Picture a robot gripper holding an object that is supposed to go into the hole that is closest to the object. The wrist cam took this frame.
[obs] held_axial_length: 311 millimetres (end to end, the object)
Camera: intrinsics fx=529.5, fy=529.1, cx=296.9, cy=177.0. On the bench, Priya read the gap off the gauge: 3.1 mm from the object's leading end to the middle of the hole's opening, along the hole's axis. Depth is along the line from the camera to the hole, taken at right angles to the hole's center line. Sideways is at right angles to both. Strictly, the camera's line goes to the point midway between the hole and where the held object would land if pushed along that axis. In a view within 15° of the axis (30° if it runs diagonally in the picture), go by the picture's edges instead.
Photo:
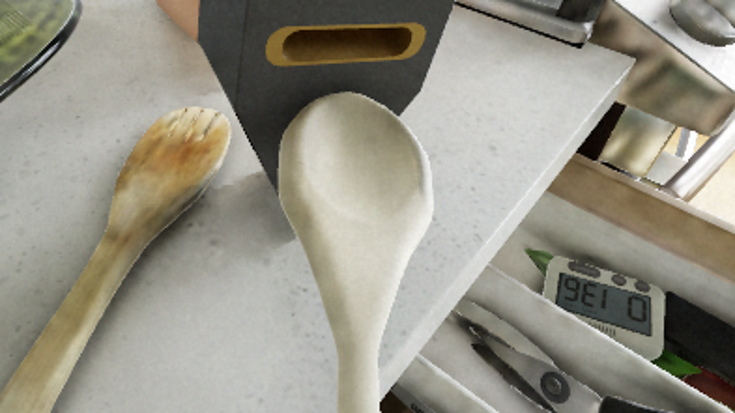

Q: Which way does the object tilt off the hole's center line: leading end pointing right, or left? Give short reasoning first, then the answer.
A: Leading end at (353, 97)
50 mm back along its center line: (356, 192)
If it were straight, that would be at (420, 180)
The difference has a component of 55.3 px left
At about 2.96 px/mm, that's 55.3 / 2.96 = 18.7 mm
Its tail end leans asin(18.7 / 50) = 22° that way, so its leading end points right
Answer: Right
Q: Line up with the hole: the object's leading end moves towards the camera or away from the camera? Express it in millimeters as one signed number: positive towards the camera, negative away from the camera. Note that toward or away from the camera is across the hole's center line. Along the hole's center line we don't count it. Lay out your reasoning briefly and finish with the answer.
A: Leading end at (353, 97), hole at (350, 44)
Gap along the axis ≈ 3.1 mm
Pushed straight in, it lands at (349, 93)
Its miss has a component of 36.3 px away from the camera
Scale that way ≈ 1.86 px/mm
Offset = 36.3 / 1.86 = 19.5 mm
Answer: 19.5
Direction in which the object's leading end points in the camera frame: [0.05, -0.74, 0.67]
